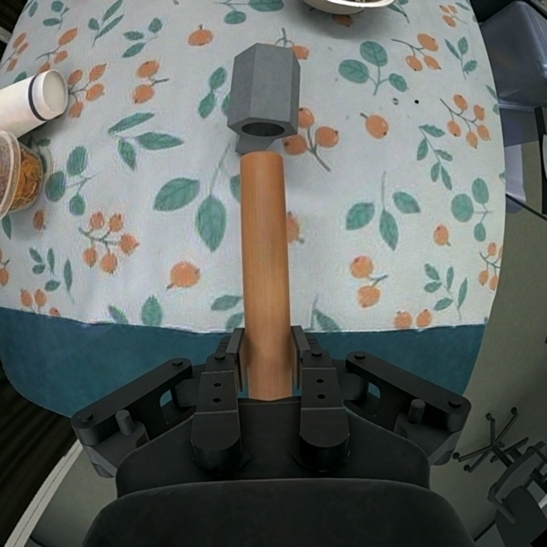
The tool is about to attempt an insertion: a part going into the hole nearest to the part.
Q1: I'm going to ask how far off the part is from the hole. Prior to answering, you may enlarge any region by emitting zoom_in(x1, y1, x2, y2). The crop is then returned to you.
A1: zoom_in(160, 90, 440, 370)
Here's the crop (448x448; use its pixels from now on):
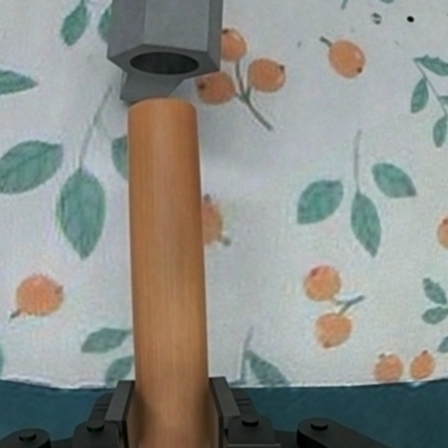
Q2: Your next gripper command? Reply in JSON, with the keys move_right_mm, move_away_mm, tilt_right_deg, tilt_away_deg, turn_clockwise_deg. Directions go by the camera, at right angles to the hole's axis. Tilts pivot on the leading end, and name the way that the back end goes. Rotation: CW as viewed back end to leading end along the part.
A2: {"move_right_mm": -0.2, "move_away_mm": 11.7, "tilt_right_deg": -5, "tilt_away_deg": 8, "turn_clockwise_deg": 0}
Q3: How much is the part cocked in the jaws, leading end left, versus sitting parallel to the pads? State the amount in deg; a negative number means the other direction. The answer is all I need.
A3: 0
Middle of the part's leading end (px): (162, 110)
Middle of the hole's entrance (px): (164, 64)
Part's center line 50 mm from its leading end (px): (166, 246)
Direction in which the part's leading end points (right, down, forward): [-0.04, -1.00, -0.05]
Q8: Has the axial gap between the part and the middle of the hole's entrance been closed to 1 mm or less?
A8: No
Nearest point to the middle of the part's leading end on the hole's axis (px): (161, 116)
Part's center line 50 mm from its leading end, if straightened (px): (154, 245)
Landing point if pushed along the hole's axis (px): (165, 54)
